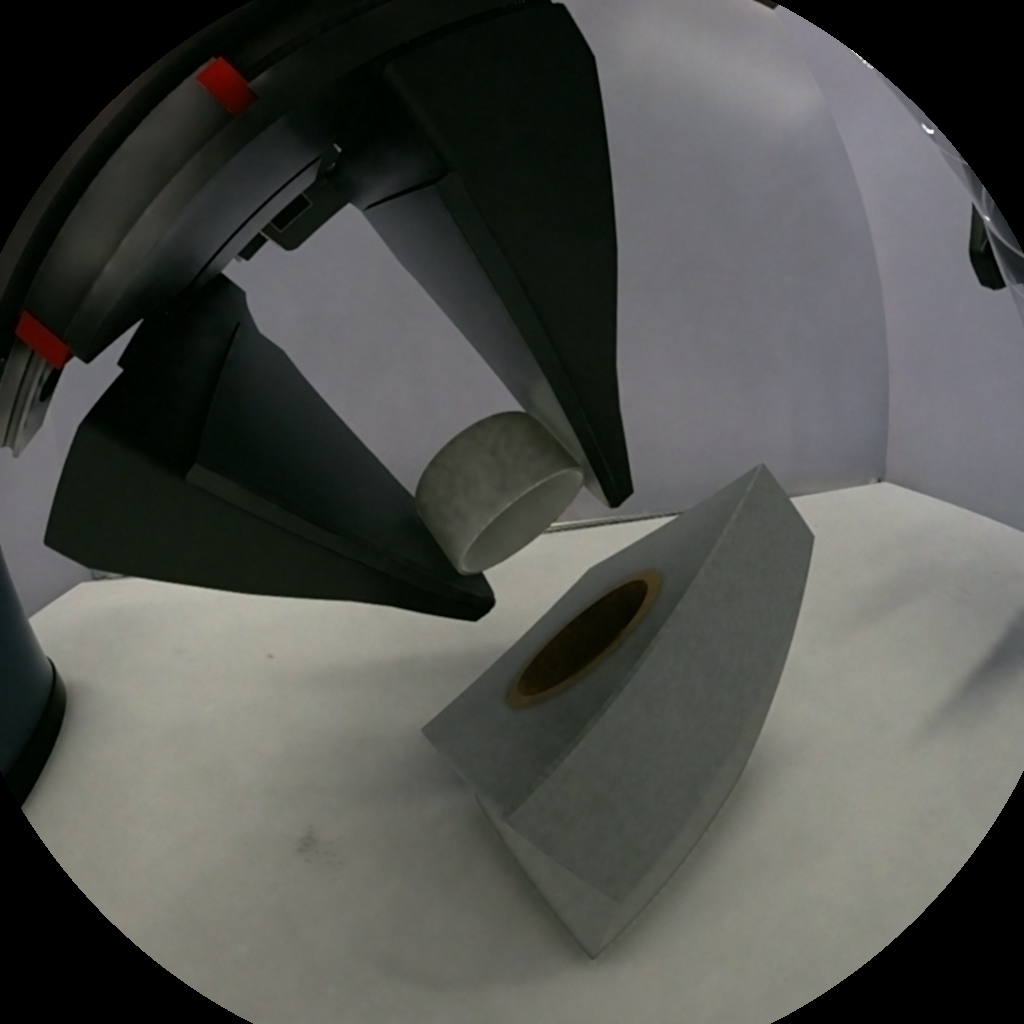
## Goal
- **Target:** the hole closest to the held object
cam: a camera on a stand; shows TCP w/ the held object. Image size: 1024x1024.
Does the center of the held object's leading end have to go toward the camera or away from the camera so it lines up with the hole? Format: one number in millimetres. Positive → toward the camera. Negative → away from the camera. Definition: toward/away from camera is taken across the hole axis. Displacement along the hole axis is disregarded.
-3.9
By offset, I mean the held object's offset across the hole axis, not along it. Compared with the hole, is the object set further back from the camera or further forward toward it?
Further forward
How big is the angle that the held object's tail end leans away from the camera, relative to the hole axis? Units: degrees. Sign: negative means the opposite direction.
+12.4
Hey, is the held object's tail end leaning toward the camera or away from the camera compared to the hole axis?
Away
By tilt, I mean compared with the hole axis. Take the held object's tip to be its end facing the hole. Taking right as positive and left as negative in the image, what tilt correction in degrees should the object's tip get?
2.3°
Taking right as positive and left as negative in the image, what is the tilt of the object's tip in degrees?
-2.3°
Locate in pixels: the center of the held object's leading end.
[525, 524]
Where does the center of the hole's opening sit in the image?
[580, 635]
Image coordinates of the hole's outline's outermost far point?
[571, 621]
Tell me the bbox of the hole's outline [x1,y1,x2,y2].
[517, 579, 647, 696]
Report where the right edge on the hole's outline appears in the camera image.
[643, 579]
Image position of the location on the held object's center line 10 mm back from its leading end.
[493, 486]
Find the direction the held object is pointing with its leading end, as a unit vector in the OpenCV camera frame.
[0.60, 0.74, -0.31]
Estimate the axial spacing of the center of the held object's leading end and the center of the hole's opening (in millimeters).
23.8
